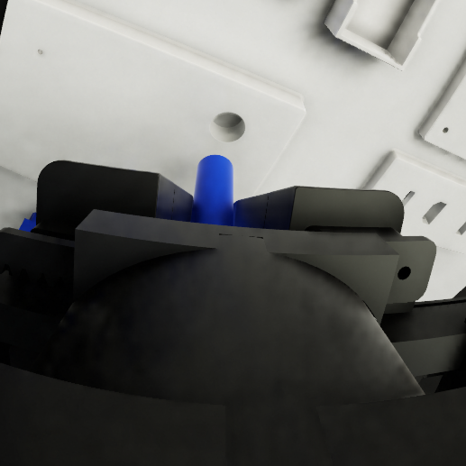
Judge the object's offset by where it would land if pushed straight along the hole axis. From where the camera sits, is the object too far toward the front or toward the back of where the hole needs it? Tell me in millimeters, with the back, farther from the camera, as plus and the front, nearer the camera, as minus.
+8.2 mm
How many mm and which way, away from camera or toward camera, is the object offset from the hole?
8.2 mm away from the camera.
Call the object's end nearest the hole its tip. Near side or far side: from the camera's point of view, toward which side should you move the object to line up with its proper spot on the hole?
Near side
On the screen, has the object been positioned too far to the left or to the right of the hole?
It has been positioned too far to the left.
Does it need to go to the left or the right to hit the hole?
right
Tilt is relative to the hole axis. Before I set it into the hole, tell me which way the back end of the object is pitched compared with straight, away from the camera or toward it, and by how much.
Toward the camera by 2.4°
